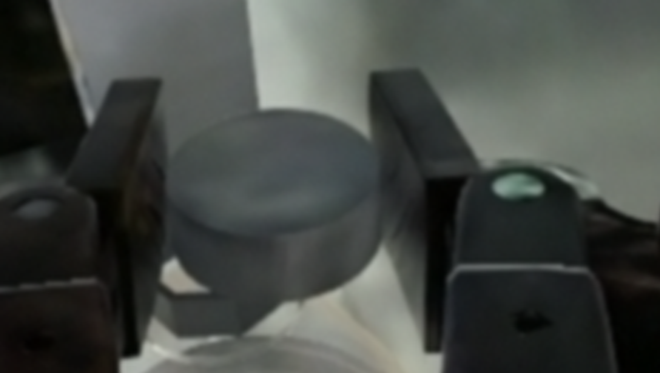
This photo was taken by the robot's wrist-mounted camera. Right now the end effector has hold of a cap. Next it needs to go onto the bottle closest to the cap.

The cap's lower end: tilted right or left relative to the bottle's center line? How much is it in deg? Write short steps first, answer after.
Lower end at (277, 233)
10 mm back along its center line: (272, 172)
If it were straight, that would be at (270, 178)
The difference has a component of 2.8 px right
At about 7.85 px/mm, that's 2.8 / 7.85 = 0.4 mm
Its tail end leans asin(0.4 / 10) = 2° that way, so its lower end points left
Answer: 2° left

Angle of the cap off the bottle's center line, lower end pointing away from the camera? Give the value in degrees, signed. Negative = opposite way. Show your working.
If it were straight, the cap would be seen about 45° from end-on
It's seen about 51° from end-on
Its tail end leans 51 - 45 = 6° away from the camera, so its lower end points toward the camera
Answer: -6

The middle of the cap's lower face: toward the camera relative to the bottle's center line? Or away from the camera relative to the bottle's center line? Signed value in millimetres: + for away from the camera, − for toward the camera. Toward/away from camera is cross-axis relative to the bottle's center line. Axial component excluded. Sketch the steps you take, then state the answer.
Lower end at (277, 233), bottle at (207, 241)
Gap along the axis ≈ 3.5 mm
Pushed straight on, it lands at (279, 251)
Its miss has a component of 20.7 px toward the camera
Scale that way ≈ 5.29 px/mm
Offset = 20.7 / 5.29 = 3.9 mm
Answer: -3.9

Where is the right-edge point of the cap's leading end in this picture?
(380, 220)

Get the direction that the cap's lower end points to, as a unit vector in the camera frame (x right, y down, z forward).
[0.09, 0.82, 0.57]

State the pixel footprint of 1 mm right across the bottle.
7.3

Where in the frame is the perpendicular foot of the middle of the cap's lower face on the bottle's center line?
(204, 223)
